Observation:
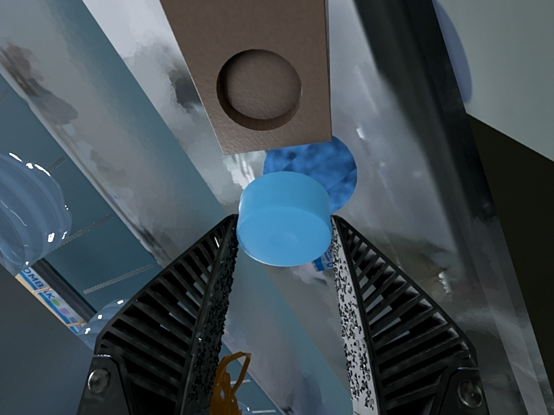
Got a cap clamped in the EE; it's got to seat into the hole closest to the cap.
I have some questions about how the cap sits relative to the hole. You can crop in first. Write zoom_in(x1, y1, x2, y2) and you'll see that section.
zoom_in(120, 0, 410, 290)
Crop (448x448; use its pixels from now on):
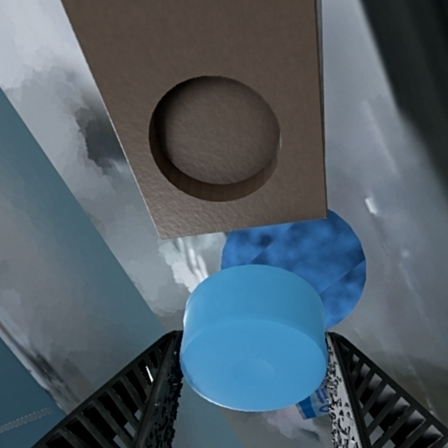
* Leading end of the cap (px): (254, 319)
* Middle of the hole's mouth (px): (215, 145)
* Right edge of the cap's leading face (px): (323, 325)
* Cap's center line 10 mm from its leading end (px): (253, 350)
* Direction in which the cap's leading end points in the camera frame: [0.04, -0.70, 0.71]
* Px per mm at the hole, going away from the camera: 3.4
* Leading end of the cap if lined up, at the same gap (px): (198, 259)
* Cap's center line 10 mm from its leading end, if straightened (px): (253, 353)
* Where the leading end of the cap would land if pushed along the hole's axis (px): (256, 205)
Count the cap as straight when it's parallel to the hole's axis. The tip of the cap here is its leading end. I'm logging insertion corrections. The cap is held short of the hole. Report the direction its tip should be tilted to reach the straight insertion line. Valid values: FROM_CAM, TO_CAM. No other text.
TO_CAM
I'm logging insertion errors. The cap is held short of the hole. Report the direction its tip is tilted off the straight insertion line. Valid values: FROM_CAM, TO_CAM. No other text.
FROM_CAM
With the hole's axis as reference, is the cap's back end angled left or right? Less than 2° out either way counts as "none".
none
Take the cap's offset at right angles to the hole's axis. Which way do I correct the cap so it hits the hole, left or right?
left
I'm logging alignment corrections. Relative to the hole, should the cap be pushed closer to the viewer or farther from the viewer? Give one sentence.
It should be pushed closer to the viewer.
